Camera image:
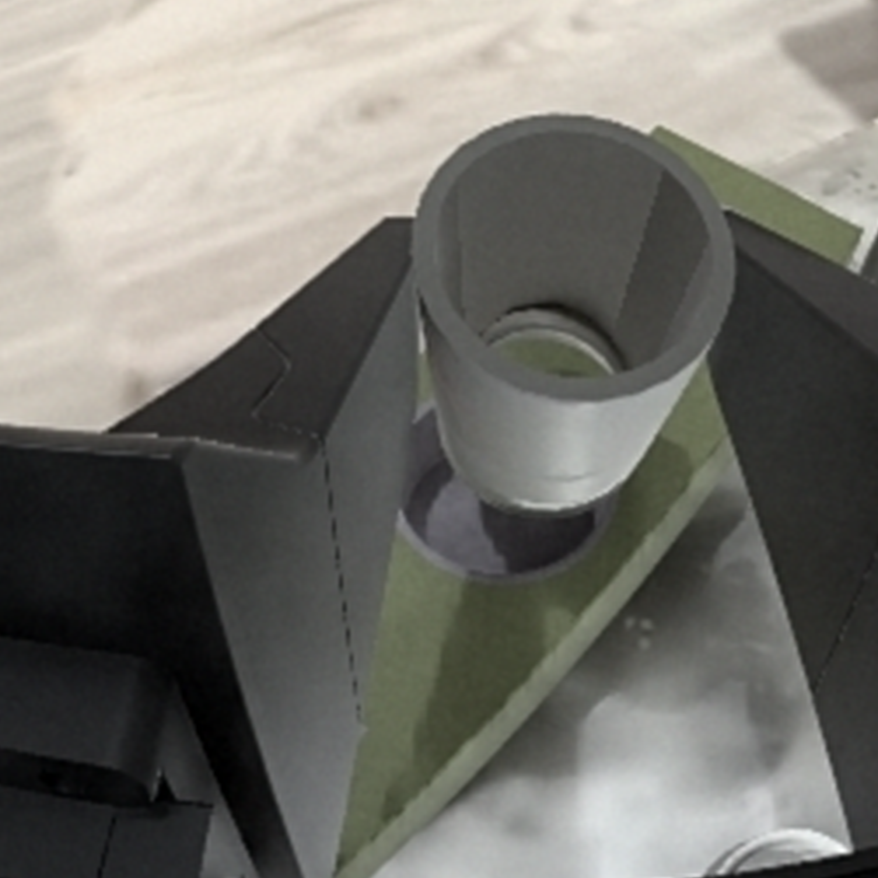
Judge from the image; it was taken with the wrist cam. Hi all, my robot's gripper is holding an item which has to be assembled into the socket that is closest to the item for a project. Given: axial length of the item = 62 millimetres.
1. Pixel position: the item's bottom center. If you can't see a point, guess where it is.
(541, 419)
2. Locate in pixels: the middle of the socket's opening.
(500, 476)
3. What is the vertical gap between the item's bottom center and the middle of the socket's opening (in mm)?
8
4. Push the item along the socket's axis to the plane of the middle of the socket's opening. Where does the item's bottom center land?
(539, 442)
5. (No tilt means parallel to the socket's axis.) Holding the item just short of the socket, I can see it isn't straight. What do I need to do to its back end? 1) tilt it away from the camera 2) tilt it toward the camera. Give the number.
1
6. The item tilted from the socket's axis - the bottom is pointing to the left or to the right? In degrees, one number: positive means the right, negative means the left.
-1
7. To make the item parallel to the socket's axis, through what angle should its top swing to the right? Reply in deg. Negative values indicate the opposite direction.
-1
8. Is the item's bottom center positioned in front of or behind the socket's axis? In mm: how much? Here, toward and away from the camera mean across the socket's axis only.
7 mm behind
